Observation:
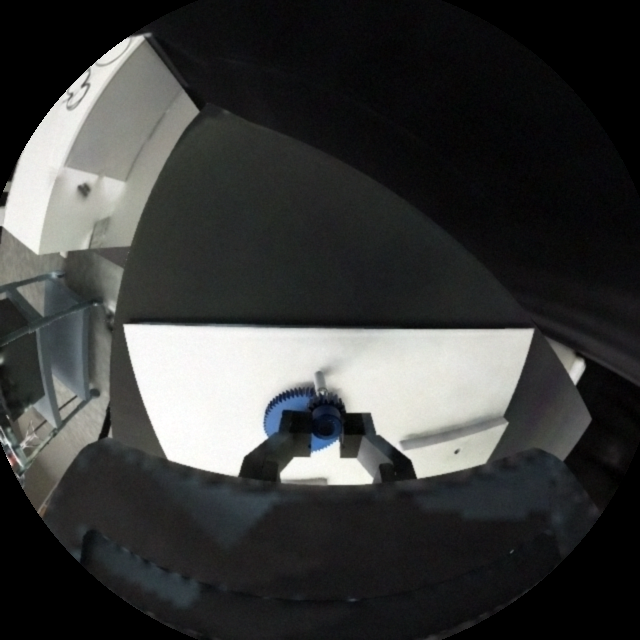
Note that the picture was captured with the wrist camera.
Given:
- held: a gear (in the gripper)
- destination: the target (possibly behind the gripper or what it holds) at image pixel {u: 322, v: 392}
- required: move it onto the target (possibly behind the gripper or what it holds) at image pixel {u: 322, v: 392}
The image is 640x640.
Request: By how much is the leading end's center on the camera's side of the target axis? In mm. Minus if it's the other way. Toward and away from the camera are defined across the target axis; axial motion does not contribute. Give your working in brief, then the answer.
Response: Leading end at (325, 408), target at (322, 392)
Gap along the axis ≈ 18.9 mm
Pushed straight on, it lands at (321, 390)
Its miss has a component of 2.7 px towards the camera
Scale that way ≈ 1.3 px/mm
Offset = 2.7 / 1.3 = 2.1 mm
Final answer: 2.1
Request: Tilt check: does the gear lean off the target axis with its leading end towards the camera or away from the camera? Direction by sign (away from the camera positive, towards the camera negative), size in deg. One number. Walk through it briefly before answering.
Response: If it were straight, the gear would be seen about 39° from end-on
It's seen about 27° from end-on
Its tail end leans 39 - 27 = 12° towards the camera, so its leading end points away from the camera
Final answer: 12
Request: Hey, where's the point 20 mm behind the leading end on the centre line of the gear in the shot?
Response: (326, 427)
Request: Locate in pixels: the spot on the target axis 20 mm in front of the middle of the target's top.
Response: (326, 412)
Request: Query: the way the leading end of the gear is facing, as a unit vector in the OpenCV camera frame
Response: [-0.01, -0.10, 1.00]
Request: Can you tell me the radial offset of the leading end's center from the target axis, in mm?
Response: 2.1 mm
